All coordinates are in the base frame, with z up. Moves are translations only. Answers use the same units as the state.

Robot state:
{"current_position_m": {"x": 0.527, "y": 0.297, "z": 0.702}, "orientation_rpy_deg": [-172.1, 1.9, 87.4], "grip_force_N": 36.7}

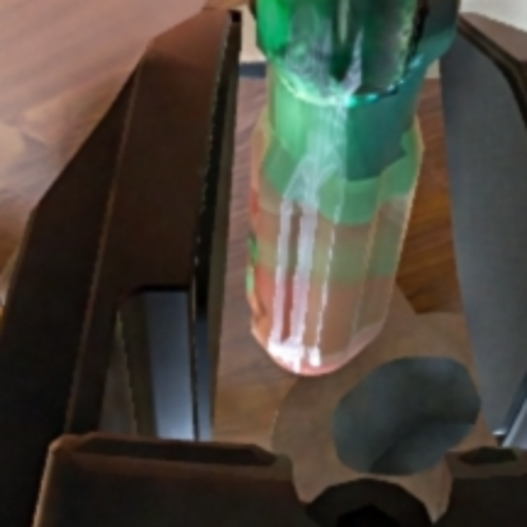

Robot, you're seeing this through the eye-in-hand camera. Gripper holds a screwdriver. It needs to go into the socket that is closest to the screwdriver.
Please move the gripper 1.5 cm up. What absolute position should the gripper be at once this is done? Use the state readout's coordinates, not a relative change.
{"x": 0.527, "y": 0.297, "z": 0.717}
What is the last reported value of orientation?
[-172.1, 1.9, 87.4]
